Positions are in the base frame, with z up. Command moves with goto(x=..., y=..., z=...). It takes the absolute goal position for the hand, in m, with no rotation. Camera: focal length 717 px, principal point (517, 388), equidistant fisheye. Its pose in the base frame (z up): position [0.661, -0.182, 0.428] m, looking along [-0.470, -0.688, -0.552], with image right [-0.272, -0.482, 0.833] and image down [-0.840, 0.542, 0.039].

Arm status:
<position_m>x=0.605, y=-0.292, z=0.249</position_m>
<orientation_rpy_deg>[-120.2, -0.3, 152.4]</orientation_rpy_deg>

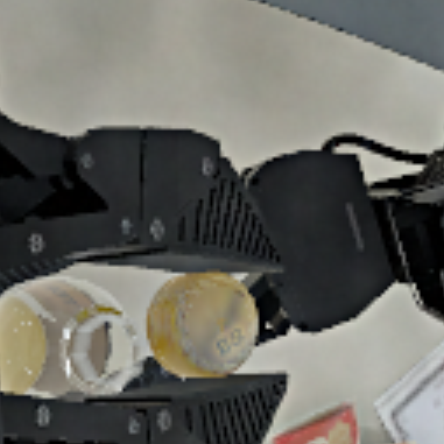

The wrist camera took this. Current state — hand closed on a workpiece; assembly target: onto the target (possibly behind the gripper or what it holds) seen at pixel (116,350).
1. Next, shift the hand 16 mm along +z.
goto(x=0.605, y=-0.292, z=0.265)
